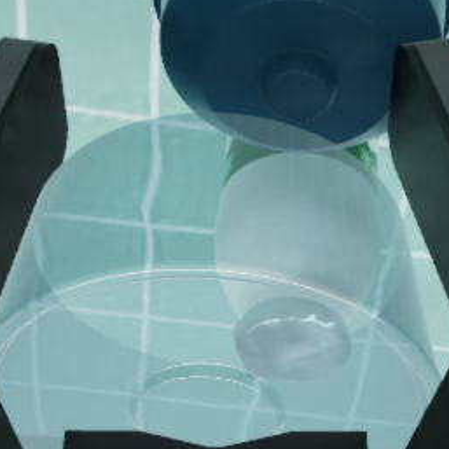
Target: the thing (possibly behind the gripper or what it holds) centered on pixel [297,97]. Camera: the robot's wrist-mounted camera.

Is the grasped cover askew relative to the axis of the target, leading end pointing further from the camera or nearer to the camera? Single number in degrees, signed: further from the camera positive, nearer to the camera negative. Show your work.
If it were straight, the grasped cover would be seen about 49° from end-on
It's seen about 48° from end-on
Its back end leans 49 - 48 = 1° nearer to the camera, so its leading end points further from the camera
=> 1

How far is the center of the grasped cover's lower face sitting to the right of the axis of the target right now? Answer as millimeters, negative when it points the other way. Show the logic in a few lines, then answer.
Leading end at [218, 251], target at [297, 97]
Gap along the axis ≈ 33.2 mm
Pushed straight on, it lands at [236, 78]
Its miss has a component of 62.5 px to the left
Scale that way ≈ 6.91 px/mm
Offset = 62.5 / 6.91 = 9.0 mm
=> -9.0

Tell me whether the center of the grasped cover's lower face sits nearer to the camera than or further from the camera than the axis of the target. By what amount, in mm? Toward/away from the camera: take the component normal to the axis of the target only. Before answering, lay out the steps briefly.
Leading end at [218, 251], target at [297, 97]
Gap along the axis ≈ 33.2 mm
Pushed straight on, it lands at [236, 78]
Its miss has a component of 14.6 px nearer to the camera
Scale that way ≈ 5.15 px/mm
Offset = 14.6 / 5.15 = 2.8 mm
=> 2.8 mm nearer

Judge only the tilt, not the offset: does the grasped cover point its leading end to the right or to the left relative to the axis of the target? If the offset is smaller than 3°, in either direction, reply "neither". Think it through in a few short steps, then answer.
Leading end at [218, 251]
20 mm back along its center line: [209, 379]
If it were straight, that would be at [205, 380]
The difference has a component of 3.8 px to the right
At about 8.59 px/mm, that's 3.8 / 8.59 = 0.4 mm
Its back end leans asin(0.4 / 20) = 1° that way, so its leading end points to the left
=> neither

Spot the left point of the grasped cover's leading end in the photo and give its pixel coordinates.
[30, 239]

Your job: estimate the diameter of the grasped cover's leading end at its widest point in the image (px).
378

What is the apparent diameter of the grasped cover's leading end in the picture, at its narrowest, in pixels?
255

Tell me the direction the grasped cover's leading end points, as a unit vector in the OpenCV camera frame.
[0.04, -0.70, 0.72]

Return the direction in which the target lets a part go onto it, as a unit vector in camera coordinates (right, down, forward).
[0.06, -0.70, 0.71]

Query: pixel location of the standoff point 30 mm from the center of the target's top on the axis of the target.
[289, 252]
